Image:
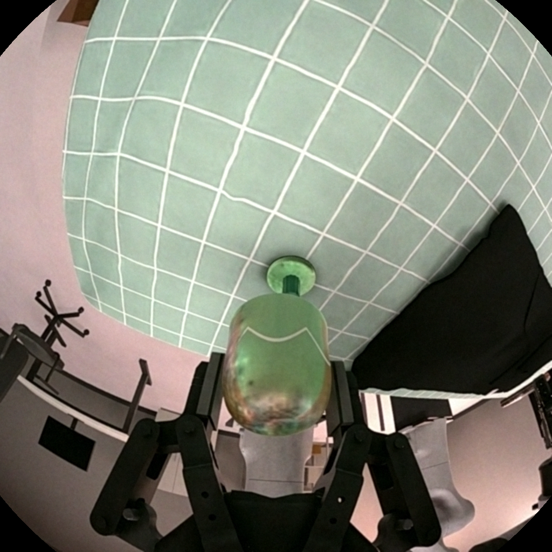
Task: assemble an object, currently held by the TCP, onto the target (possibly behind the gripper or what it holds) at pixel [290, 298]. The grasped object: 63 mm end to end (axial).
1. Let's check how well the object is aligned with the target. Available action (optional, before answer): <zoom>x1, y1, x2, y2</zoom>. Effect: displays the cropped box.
<zoom>190, 250, 360, 420</zoom>
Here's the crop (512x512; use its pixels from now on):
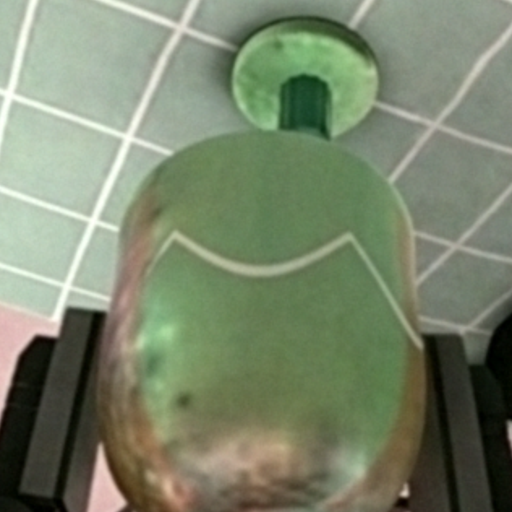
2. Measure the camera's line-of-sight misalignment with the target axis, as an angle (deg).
45°
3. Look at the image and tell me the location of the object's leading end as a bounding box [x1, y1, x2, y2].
[119, 127, 413, 352]
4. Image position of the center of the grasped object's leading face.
(265, 254)
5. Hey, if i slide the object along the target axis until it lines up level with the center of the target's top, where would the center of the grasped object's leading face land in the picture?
(274, 131)
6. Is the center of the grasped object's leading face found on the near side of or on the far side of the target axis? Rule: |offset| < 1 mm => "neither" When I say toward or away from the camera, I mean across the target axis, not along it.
near side
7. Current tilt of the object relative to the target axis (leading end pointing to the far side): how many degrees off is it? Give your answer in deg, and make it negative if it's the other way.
13
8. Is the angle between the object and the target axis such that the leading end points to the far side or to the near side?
far side
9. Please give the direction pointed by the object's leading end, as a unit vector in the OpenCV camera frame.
[0.02, -0.45, 0.89]
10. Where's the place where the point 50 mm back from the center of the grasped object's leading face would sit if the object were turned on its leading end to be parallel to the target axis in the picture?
(248, 489)
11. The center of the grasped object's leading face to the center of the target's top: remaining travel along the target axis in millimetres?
35.9 mm
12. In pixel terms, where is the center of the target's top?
(303, 146)
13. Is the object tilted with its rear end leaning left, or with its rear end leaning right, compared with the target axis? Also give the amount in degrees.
right, 2°
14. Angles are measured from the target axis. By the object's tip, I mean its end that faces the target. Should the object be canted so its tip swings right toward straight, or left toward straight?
Right
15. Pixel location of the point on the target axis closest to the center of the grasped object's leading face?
(299, 268)
